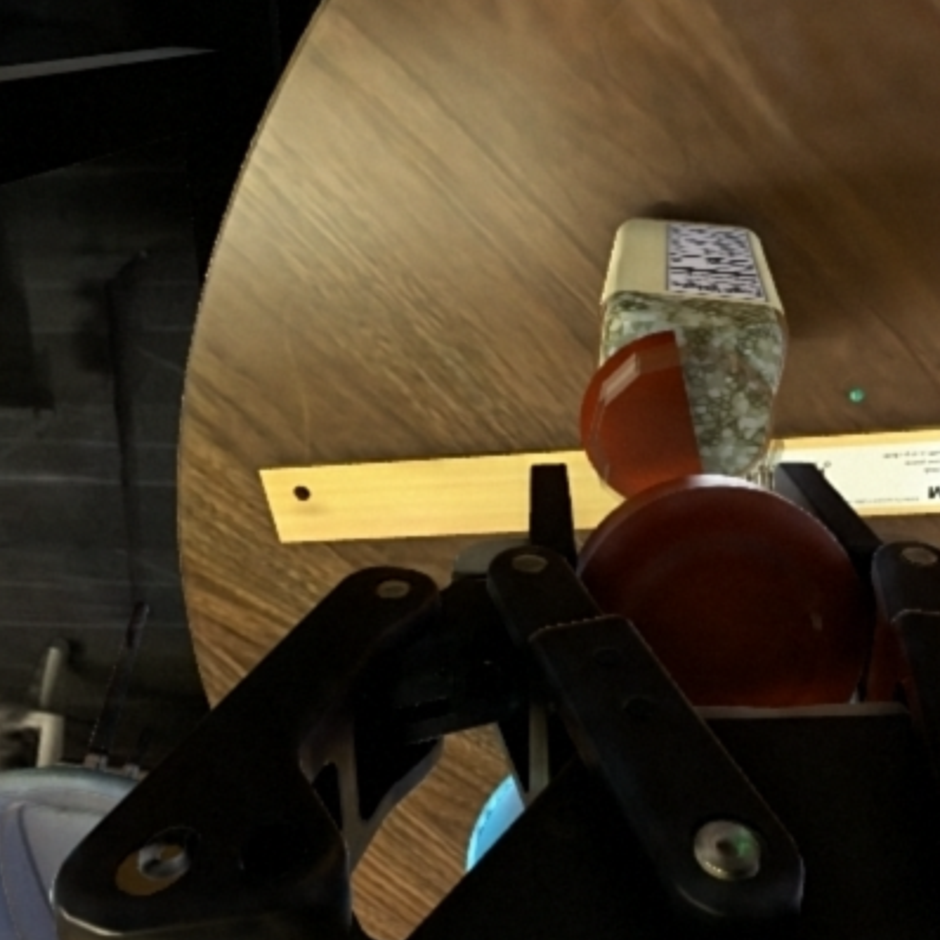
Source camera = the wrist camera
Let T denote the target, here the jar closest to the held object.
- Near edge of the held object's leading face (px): [686, 474]
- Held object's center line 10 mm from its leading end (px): [716, 634]
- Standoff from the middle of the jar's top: 0.0434 m

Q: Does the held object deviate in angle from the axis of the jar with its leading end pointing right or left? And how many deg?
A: Left, 10°
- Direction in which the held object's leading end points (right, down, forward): [-0.04, -0.06, 1.00]
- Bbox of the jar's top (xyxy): [590, 358, 784, 528]
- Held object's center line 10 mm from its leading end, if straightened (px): [705, 657]

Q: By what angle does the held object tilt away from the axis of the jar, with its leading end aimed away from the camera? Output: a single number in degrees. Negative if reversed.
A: 21

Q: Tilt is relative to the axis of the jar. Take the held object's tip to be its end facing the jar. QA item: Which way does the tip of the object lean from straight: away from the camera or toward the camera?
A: The tip leans 21° away from the camera.
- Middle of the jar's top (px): [685, 446]
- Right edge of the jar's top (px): [784, 443]
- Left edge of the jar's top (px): [589, 450]
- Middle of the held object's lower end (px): [702, 613]
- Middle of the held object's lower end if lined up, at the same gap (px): [690, 579]

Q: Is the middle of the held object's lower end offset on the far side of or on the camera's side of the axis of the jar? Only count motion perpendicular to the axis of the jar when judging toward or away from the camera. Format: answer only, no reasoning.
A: Far side

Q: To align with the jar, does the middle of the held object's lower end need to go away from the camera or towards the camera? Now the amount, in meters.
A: Towards, 0.0067 m
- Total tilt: 24°
